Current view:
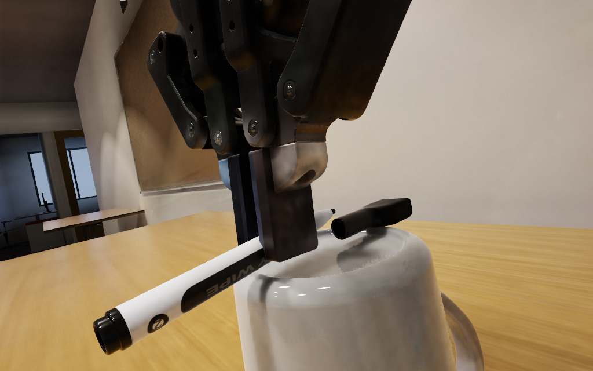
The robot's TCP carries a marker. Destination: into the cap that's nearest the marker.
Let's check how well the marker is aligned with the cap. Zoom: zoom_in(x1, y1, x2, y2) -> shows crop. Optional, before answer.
zoom_in(280, 170, 380, 270)
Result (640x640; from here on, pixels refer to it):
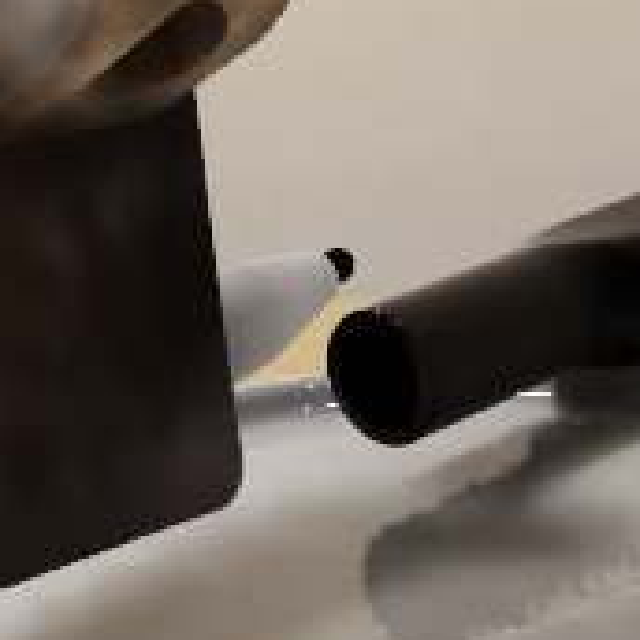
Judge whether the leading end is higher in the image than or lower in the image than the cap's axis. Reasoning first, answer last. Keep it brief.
Leading end at x=354, y=256, cap at x=377, y=379
Gap along the axis ≈ 0.0 mm
Pushed straight in, it lands at x=354, y=256
Its miss has a component of 123.3 px toward the top of the picture
Scale that way ≈ 14.67 px/mm
Offset = 123.3 / 14.67 = 8.4 mm
So: higher
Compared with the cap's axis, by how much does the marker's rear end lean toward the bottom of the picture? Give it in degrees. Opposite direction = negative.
6
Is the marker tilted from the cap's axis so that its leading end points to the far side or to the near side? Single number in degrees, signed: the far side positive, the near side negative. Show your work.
Leading end at x=354, y=256
10 mm back along its center line: x=262, y=305
If it were straight, that would be at x=252, y=292
The difference has a component of 4.0 px to the near side
At about 10.33 px/mm, that's 4.0 / 10.33 = 0.4 mm
Its rear end leans asin(0.4 / 10) = 2° that way, so its leading end points to the far side
So: 2
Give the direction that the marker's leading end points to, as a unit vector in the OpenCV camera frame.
[0.68, -0.27, 0.68]
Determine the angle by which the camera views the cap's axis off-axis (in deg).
45°
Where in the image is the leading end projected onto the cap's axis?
x=377, y=379
